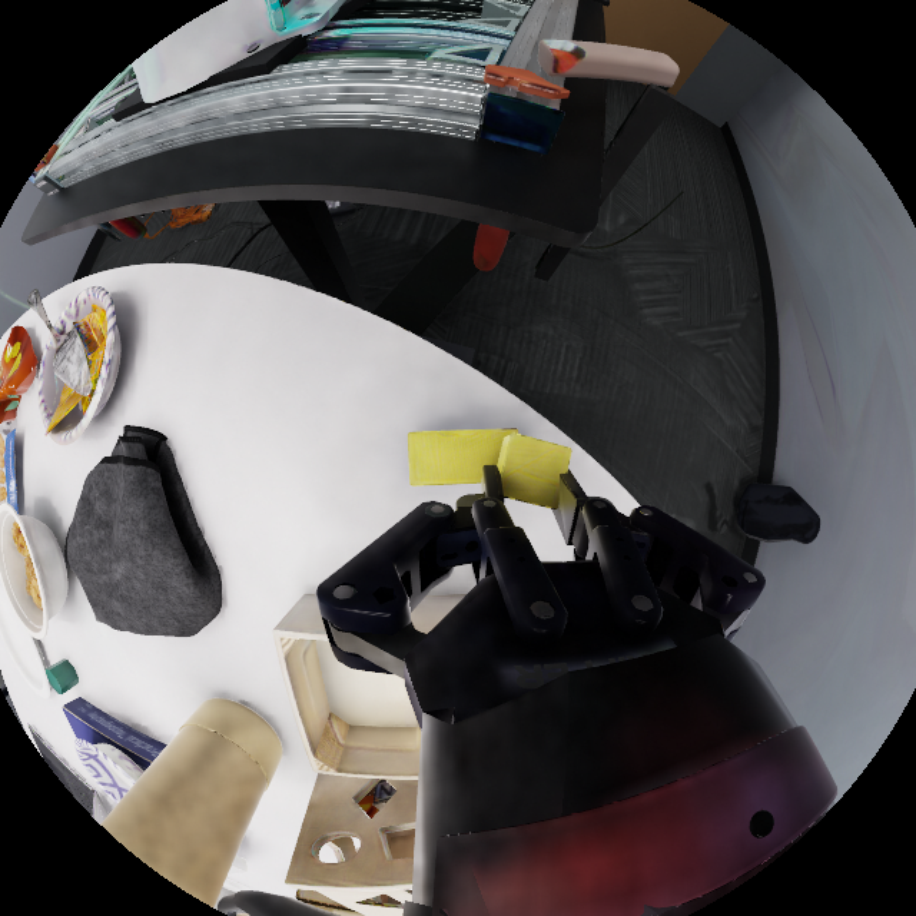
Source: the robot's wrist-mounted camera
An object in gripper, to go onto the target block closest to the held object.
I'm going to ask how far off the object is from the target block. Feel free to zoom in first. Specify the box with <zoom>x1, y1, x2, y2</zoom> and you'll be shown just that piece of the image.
<zoom>320, 290, 730, 700</zoom>
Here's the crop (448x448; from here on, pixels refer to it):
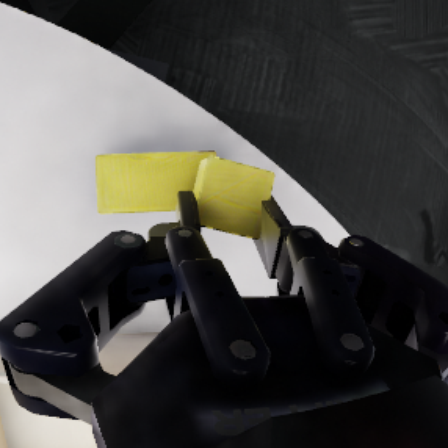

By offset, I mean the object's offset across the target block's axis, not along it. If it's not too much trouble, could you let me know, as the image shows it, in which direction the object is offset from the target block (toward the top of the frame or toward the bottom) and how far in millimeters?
Toward the bottom of the frame, 7.1 mm

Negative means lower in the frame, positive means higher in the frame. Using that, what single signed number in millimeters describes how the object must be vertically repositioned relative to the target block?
+7.1 mm

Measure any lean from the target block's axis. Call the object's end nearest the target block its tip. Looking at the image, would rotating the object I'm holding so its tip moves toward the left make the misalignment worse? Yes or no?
No

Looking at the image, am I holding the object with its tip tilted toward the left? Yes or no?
No

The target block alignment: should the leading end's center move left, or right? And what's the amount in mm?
31.5 mm left

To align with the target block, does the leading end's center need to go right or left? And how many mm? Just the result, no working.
31.5 mm left

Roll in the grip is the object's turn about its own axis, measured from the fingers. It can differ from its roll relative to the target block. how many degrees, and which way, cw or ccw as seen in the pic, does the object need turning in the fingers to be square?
12° ccw

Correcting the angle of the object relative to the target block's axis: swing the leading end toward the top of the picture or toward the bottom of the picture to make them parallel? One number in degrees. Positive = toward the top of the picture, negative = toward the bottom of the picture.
1

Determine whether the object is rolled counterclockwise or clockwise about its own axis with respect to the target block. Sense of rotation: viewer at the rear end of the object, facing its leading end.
Clockwise

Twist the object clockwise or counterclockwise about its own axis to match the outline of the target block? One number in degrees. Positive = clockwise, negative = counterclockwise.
-16
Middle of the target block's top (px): [158, 182]
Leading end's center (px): [223, 196]
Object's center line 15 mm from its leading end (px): [229, 197]
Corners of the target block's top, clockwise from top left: [94, 154], [217, 150], [219, 209], [96, 214]
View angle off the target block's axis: 6°

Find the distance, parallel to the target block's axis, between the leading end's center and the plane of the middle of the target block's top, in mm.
Can't tell exactly from nearly end-on: roughly 0 to 19 mm. A side view would help.
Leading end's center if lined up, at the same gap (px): [158, 182]
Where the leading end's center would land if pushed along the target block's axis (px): [222, 196]
